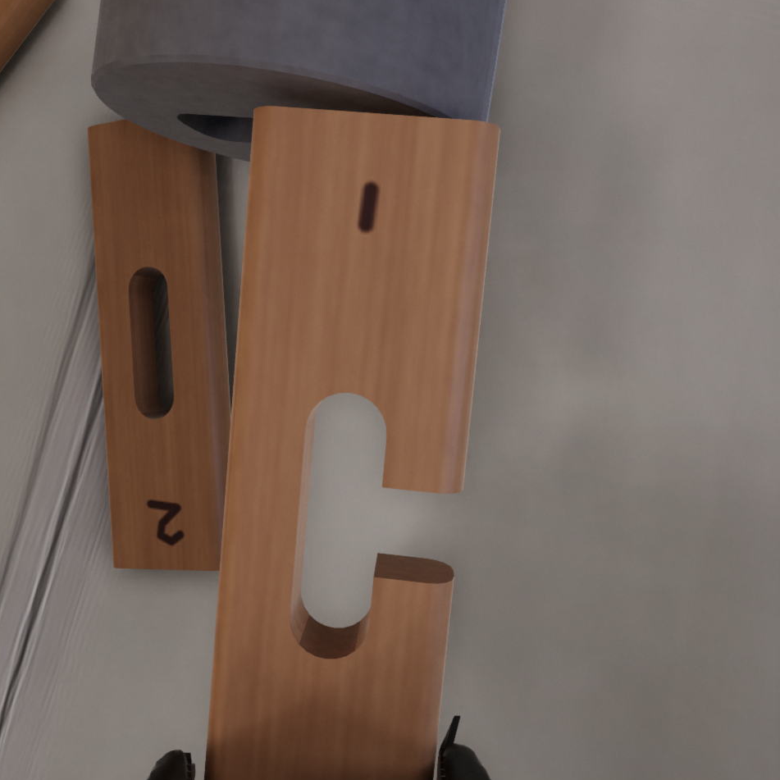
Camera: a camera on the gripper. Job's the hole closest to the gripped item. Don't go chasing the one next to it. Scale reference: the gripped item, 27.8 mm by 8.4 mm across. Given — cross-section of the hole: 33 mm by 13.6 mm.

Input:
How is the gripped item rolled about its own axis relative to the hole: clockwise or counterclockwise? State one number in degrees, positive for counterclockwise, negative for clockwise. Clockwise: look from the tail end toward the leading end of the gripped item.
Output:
-14
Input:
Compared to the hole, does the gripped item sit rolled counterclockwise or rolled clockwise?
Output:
Clockwise
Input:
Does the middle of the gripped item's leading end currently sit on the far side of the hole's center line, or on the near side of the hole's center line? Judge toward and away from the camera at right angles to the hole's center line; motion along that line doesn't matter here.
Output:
Near side
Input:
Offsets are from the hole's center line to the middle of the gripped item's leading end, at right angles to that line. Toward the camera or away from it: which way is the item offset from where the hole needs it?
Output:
Toward
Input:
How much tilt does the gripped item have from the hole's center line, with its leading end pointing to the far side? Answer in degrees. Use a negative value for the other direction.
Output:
-1
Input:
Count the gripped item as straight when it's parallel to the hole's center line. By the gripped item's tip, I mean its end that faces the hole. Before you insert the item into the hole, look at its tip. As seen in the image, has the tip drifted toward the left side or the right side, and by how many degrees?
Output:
The left side, 4 degrees
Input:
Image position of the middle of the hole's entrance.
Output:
(291, 134)
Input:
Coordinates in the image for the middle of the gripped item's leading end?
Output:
(376, 122)
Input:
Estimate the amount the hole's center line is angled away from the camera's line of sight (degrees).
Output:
77
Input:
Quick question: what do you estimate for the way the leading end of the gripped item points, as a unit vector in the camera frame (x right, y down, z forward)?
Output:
[0.09, -0.99, -0.09]
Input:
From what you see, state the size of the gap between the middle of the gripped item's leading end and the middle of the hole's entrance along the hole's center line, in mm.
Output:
2.1
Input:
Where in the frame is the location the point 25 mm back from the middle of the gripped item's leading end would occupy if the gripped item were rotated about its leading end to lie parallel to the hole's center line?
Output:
(343, 340)
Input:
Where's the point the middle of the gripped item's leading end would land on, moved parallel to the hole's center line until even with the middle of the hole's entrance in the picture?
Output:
(378, 104)
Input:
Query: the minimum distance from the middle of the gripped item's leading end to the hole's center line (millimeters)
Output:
23.4
